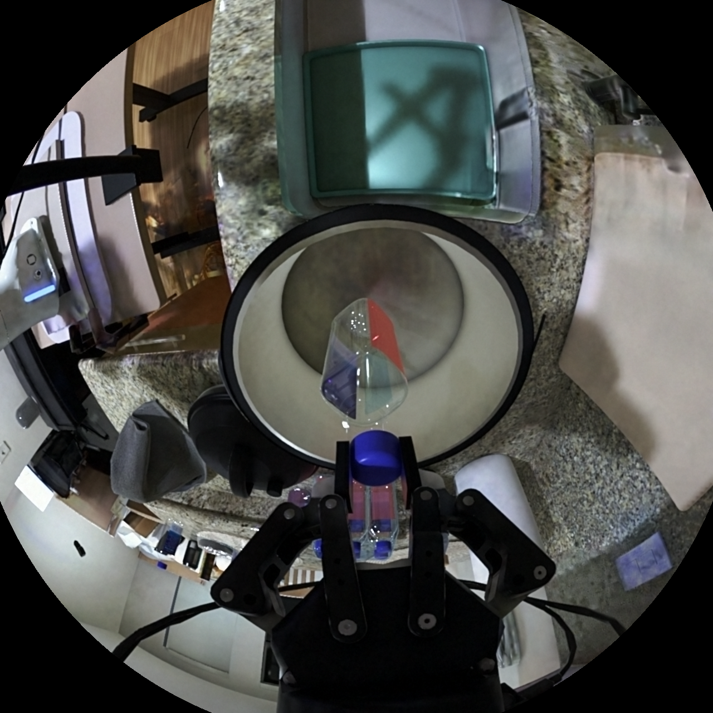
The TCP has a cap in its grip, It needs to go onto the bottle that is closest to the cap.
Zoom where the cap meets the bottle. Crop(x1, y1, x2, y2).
crop(300, 360, 440, 500)
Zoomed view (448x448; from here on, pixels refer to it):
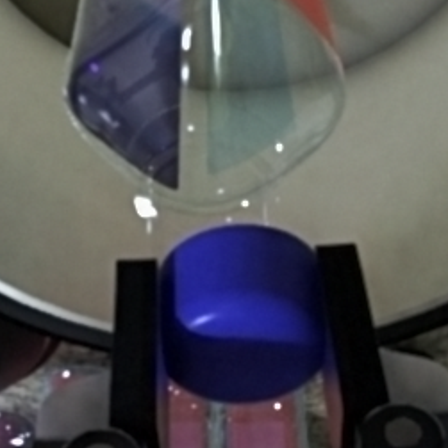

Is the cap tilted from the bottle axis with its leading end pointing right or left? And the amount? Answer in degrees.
0 degrees

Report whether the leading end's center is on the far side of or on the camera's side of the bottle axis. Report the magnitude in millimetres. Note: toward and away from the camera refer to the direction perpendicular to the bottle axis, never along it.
8 mm to the camera's side

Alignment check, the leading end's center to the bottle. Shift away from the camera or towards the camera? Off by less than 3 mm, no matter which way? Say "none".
away

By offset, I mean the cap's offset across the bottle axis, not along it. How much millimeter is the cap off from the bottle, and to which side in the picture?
6 mm to the right

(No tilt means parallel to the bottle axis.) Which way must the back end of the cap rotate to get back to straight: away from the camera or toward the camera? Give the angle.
Away from the camera, 6°

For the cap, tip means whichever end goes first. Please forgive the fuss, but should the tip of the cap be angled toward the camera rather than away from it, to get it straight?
Yes

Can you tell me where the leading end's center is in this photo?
[240, 282]

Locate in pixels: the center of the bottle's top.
[208, 243]

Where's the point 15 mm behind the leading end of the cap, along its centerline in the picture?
[243, 343]

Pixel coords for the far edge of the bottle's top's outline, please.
[210, 280]

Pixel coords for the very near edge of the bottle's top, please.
[206, 201]

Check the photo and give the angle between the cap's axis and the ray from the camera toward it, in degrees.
47

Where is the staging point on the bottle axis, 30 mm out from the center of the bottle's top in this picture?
[211, 363]

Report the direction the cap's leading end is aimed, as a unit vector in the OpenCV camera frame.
[0.02, -0.46, 0.89]

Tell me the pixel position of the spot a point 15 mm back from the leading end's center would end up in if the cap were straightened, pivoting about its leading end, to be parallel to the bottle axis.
[244, 347]

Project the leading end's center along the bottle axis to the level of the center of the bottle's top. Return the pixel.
[237, 217]

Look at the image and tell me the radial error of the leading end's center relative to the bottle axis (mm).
10
